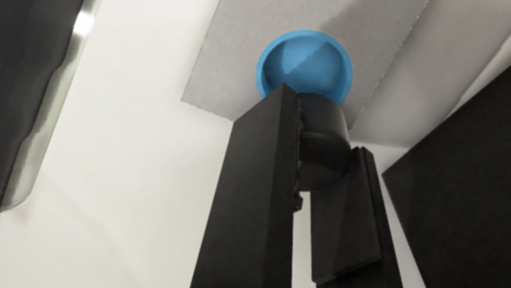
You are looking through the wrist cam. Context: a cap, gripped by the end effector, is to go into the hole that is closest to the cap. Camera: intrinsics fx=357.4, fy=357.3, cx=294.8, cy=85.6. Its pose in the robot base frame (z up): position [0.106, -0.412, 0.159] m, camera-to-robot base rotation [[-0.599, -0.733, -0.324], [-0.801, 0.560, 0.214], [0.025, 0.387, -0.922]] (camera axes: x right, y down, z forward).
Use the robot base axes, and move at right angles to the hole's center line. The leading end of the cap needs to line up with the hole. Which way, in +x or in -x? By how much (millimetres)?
+x, 14.7 mm
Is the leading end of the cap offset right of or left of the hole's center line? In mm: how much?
left, 2.1 mm
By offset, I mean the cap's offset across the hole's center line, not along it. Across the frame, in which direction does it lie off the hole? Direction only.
left
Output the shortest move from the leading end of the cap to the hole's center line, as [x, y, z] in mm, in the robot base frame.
[14.7, -11.1, 0.0]
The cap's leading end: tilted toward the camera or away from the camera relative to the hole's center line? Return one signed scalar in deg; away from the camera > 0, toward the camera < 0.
-12
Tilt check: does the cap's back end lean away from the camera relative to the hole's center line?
yes
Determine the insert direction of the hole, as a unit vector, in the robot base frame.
[0.00, 0.00, -1.00]
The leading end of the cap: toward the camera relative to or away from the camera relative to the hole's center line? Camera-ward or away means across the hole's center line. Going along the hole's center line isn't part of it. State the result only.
away
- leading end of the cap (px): [304, 123]
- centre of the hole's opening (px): [304, 77]
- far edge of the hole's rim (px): [308, 115]
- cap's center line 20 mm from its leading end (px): [307, 158]
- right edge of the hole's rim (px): [347, 72]
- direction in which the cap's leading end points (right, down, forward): [-0.03, -0.57, 0.82]
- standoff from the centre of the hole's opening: 7.2 mm
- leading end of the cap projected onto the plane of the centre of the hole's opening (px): [303, 116]
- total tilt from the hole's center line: 12°
